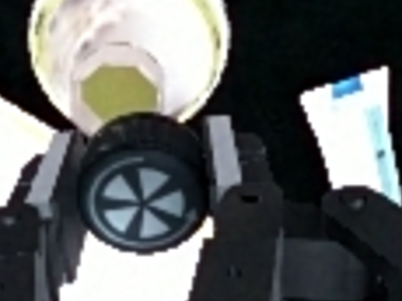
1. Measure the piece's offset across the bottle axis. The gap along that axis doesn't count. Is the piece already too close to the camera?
No
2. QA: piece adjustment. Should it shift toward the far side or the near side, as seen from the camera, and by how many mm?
Near side, 11.6 mm
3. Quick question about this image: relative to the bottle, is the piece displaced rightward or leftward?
It's displaced rightward.
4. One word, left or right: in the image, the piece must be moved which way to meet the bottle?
left
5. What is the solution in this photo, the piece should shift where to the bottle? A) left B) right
A
